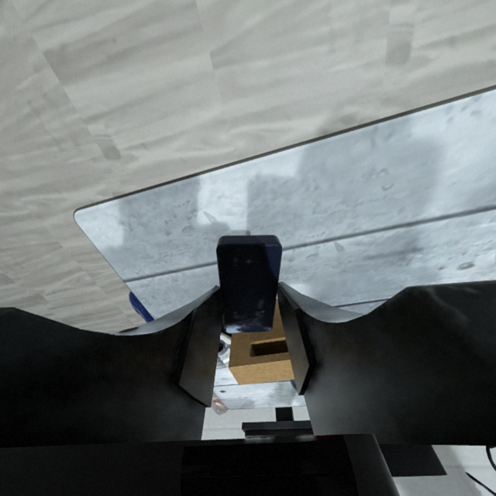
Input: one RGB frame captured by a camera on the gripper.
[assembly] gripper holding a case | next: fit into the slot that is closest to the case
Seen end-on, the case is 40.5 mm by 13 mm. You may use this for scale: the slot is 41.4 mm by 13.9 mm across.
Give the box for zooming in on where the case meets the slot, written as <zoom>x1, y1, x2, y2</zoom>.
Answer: <zoom>130, 190, 340, 400</zoom>
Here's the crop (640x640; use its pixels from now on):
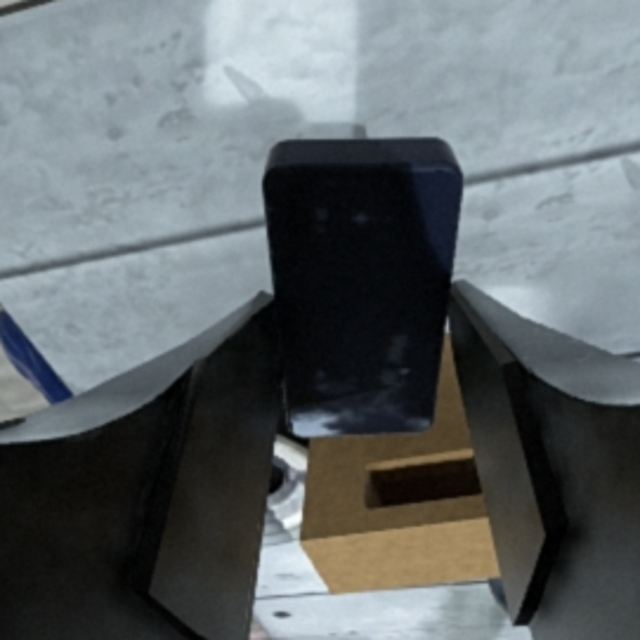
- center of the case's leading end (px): [360, 416]
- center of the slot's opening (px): [430, 477]
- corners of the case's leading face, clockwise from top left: [295, 398], [421, 394], [428, 434], [293, 440]
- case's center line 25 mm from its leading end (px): [360, 357]
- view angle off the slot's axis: 30.9 degrees
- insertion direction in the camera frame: [0.26, 0.84, 0.48]
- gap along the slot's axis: 27 mm
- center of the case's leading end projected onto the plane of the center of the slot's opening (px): [382, 469]
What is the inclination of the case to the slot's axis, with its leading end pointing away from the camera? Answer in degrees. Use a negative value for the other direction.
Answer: 5.4
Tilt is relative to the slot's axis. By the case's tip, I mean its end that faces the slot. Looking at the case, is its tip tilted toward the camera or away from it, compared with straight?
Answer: away
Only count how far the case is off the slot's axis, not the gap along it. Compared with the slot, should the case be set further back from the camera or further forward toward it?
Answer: Further forward
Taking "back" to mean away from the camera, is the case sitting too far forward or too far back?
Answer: too far back
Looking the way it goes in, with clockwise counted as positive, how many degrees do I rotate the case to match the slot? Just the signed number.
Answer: +3.3
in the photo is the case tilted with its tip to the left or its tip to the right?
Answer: left
